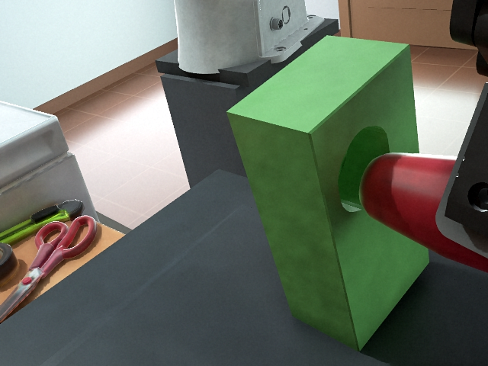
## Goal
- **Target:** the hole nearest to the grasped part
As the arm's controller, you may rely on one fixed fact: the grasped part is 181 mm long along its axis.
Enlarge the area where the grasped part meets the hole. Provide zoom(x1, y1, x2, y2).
zoom(278, 90, 488, 300)
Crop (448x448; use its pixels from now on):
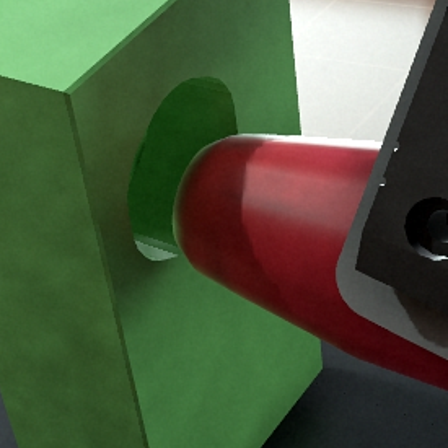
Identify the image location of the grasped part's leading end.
[197, 196]
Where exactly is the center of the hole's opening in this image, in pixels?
[185, 169]
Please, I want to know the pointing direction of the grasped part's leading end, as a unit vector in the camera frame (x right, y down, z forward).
[-0.71, -0.24, 0.67]
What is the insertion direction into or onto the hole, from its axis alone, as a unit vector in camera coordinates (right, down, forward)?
[-0.70, -0.26, 0.66]
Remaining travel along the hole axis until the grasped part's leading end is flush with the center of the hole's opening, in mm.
3 mm
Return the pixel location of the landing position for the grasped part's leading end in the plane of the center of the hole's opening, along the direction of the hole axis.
[180, 191]
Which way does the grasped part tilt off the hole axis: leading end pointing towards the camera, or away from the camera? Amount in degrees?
0°
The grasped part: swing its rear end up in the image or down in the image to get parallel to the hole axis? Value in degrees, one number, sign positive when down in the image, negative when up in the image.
1
